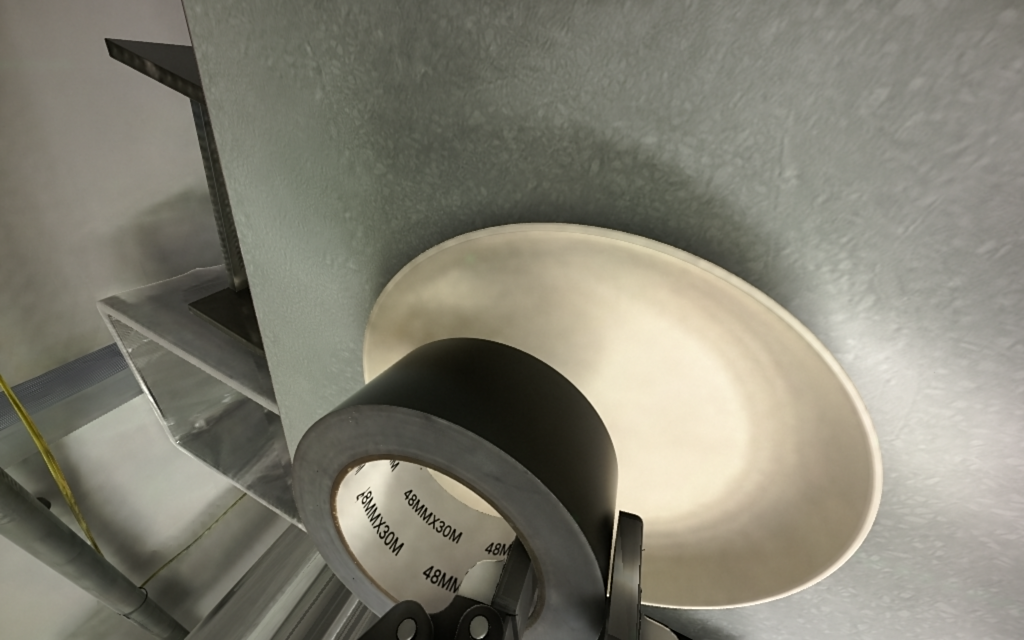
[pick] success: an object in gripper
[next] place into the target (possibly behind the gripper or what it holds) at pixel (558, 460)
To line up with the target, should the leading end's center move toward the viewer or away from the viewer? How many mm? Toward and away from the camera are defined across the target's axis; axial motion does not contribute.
away, 16 mm
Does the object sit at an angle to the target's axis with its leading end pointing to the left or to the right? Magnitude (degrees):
left, 0.7°
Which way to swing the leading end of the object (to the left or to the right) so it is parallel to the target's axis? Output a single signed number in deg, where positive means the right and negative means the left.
0.7
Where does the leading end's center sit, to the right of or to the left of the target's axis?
left
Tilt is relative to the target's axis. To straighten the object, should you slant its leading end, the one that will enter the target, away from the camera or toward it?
toward
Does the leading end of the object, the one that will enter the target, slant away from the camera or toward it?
away
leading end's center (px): (486, 453)
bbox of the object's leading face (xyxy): [379, 336, 618, 549]
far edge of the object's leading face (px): (458, 528)
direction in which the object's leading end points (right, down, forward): [0.32, -0.35, 0.88]
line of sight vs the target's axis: 53.3°
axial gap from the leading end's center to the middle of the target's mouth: 27 mm
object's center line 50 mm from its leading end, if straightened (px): (424, 564)
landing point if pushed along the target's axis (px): (509, 413)
